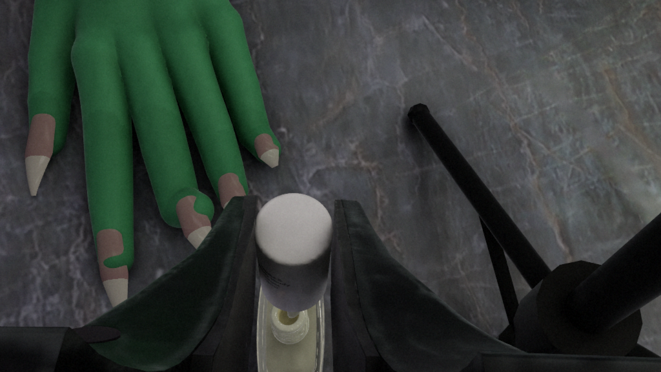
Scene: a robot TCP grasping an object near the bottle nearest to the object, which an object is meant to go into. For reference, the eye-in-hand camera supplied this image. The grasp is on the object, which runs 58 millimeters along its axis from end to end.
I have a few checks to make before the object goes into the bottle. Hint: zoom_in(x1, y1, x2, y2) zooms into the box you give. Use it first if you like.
zoom_in(250, 250, 370, 370)
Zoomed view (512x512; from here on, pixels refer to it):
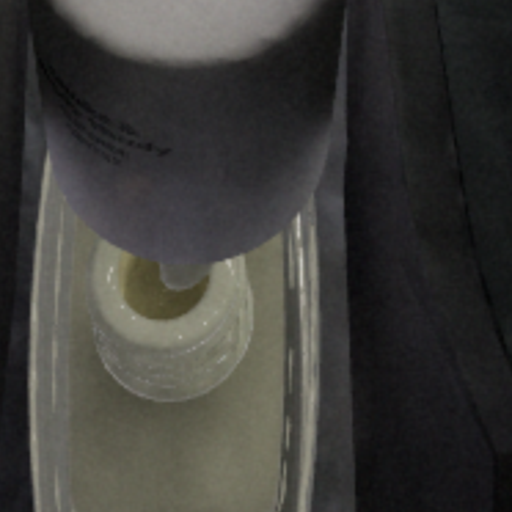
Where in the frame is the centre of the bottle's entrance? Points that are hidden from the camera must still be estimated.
(164, 270)
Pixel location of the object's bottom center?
(189, 270)
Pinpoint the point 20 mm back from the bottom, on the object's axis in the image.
(189, 169)
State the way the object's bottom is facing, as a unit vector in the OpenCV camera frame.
[-0.04, 0.45, 0.89]
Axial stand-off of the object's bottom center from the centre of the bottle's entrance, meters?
Can't tell exactly when looking along the axis: roughly 0.0090 to 0.0310 m. A look from the side would help.
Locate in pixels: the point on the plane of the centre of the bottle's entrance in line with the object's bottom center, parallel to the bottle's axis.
(194, 343)
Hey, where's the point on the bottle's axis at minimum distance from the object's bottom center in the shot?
(156, 191)
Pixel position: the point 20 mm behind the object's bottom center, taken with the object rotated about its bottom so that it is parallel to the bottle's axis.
(183, 181)
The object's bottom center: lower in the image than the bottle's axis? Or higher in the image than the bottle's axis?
lower
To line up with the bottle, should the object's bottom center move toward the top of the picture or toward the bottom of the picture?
up
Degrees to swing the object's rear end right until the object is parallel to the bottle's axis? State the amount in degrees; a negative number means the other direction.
-1
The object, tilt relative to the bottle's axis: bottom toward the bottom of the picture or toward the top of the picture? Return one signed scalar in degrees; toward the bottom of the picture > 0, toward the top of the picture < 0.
2
